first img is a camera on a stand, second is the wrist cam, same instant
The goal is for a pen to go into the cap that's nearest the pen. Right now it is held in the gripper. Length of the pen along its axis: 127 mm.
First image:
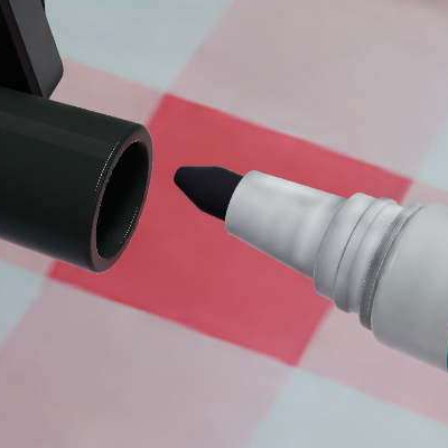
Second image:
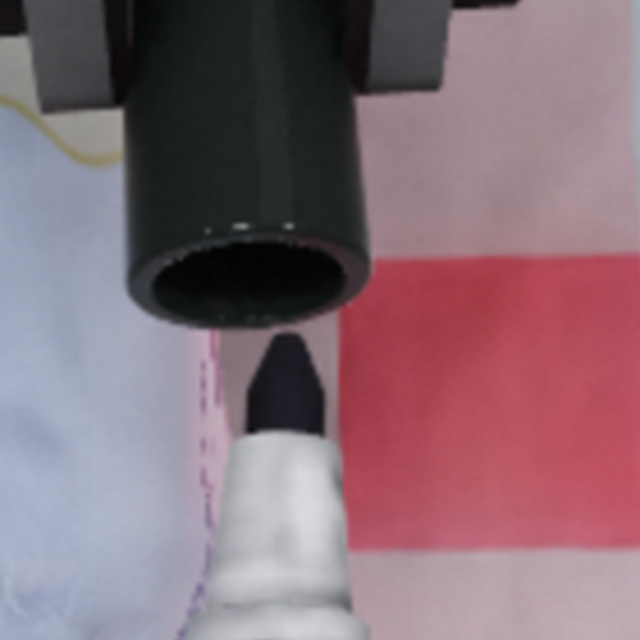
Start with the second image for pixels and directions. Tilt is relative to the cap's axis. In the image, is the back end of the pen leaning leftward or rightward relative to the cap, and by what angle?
Leftward, 5°
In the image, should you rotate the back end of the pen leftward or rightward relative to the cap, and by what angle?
Rightward, 5°
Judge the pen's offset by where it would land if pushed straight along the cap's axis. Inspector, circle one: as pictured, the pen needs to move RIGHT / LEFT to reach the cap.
Left
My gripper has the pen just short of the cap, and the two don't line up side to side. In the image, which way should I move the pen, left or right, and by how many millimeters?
Left, 2.3 mm
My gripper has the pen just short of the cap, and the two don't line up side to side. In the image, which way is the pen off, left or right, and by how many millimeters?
Right, 2.3 mm
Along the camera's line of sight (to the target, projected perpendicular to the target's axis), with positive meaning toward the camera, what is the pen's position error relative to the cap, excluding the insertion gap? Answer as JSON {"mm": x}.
{"mm": 4.1}
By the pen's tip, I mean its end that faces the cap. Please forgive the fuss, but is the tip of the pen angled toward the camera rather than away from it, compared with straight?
Yes
